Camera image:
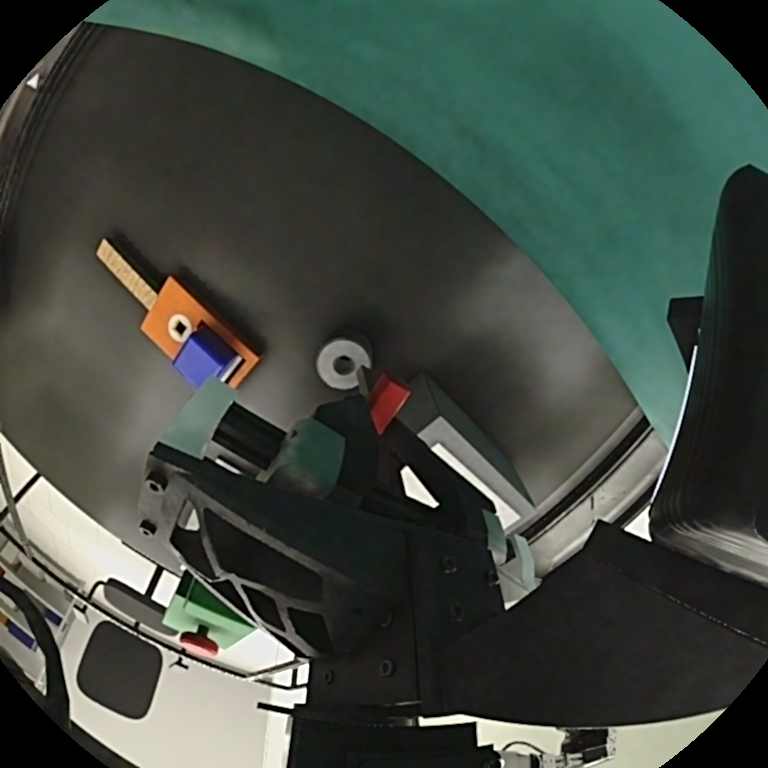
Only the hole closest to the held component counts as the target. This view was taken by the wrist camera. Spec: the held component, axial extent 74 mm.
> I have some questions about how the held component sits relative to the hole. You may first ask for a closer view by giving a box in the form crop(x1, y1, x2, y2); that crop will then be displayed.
crop(300, 320, 400, 420)
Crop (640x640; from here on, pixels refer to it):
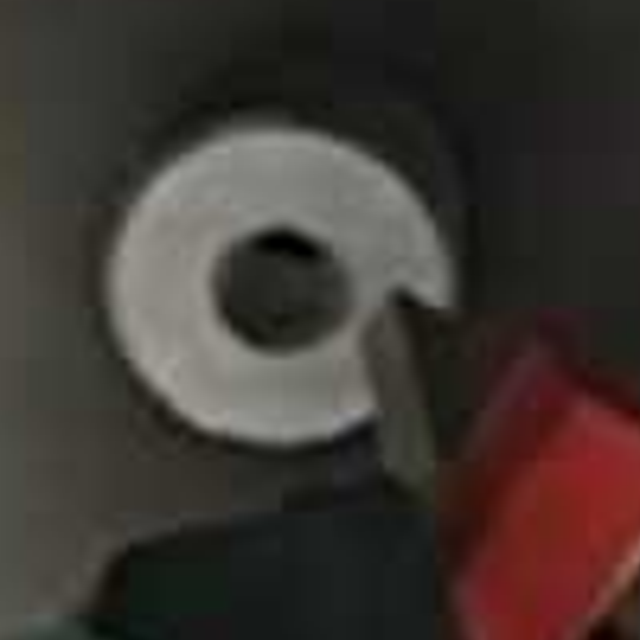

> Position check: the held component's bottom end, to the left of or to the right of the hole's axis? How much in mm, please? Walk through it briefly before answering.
Leading end at (404, 327), hole at (280, 289)
Gap along the axis ≈ 18.5 mm
Pushed straight in, it lands at (406, 268)
Its miss has a component of 123.0 px right
Scale that way ≈ 8.26 px/mm
Offset = 123.0 / 8.26 = 14.9 mm
=> 14.9 mm right

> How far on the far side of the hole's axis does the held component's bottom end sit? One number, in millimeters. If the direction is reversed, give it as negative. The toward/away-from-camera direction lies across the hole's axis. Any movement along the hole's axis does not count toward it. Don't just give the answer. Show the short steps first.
Leading end at (404, 327), hole at (280, 289)
Gap along the axis ≈ 18.5 mm
Pushed straight in, it lands at (406, 268)
Its miss has a component of 33.9 px to the near side
Scale that way ≈ 7.7 px/mm
Offset = 33.9 / 7.7 = 4.4 mm
=> -4.4

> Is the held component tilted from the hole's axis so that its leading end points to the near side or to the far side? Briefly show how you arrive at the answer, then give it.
If it were straight, the held component would be seen about 23° from end-on
It's seen about 21° from end-on
Its tail end leans 23 - 21 = 2° to the near side, so its leading end points to the far side
=> far side

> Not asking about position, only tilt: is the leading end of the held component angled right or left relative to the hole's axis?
left

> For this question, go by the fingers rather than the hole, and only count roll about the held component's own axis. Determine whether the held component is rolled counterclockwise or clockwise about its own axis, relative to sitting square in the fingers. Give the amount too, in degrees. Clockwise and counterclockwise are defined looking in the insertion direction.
4° counterclockwise

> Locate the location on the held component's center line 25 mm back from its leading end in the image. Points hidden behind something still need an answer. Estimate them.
(427, 413)

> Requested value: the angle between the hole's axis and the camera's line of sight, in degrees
22

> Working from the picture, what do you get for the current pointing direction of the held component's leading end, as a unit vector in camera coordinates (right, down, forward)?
[-0.15, -0.38, 0.91]

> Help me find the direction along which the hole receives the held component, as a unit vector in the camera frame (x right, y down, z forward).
[-0.05, -0.42, 0.91]

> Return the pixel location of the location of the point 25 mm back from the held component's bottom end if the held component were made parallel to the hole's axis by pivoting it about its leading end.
(401, 422)
